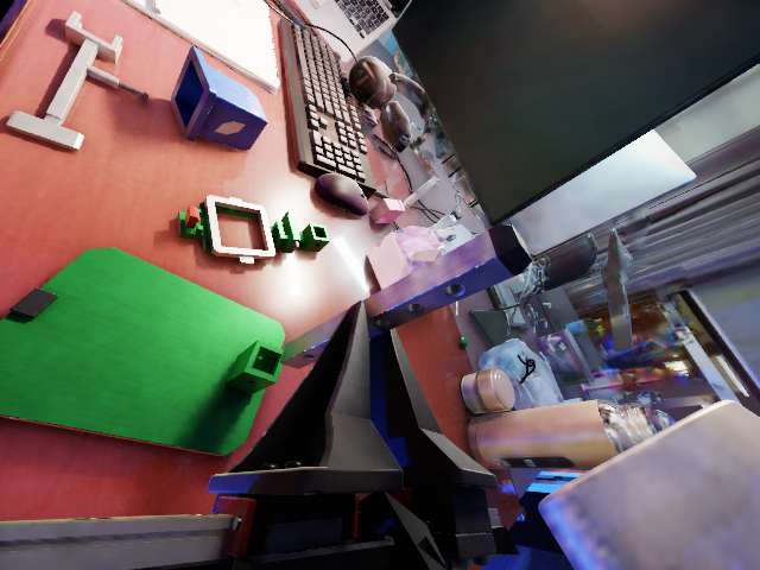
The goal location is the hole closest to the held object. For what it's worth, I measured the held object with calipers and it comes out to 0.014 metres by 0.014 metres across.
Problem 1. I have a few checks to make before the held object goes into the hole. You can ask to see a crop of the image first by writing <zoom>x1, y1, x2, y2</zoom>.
<zoom>210, 290, 330, 410</zoom>
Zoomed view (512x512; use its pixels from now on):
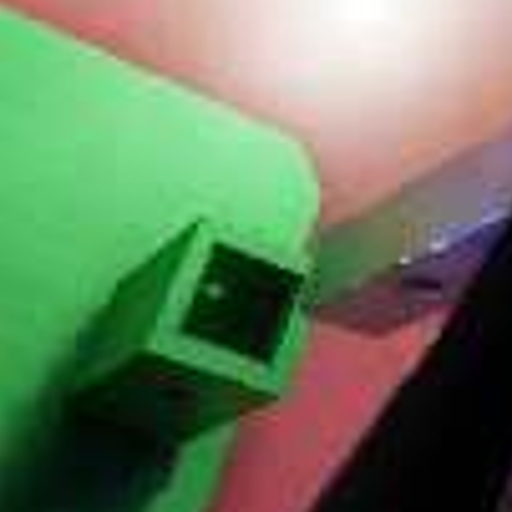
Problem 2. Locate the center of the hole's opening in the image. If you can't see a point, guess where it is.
(242, 304)
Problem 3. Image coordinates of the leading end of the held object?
(341, 289)
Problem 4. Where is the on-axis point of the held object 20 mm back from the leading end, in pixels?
(409, 255)
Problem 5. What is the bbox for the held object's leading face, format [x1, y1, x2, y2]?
[293, 238, 385, 340]
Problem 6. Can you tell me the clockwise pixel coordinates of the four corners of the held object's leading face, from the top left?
(315, 238), (385, 264), (366, 340), (293, 316)
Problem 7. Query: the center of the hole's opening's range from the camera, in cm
21.0 cm
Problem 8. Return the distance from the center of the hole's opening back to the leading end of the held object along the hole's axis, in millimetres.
18 mm
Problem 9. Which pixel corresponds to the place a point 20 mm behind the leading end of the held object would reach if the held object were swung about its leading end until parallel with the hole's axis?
(400, 255)
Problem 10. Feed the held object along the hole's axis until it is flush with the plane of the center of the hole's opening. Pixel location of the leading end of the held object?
(293, 316)
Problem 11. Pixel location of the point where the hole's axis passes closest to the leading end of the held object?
(287, 276)
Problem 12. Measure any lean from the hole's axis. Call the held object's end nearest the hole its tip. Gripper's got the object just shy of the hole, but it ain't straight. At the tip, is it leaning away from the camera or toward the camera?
Toward
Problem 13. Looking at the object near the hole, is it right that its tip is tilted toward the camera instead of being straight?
Yes
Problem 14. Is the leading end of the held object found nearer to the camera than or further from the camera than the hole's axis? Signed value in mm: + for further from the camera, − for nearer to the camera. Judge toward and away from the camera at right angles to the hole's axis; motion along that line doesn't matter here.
6
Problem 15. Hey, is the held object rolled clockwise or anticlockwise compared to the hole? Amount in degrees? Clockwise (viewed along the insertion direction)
Anticlockwise, 3.9 degrees
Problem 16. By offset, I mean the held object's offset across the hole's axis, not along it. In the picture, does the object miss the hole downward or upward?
It misses downward in the picture.
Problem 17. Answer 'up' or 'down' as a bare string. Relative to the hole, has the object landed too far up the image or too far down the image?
down
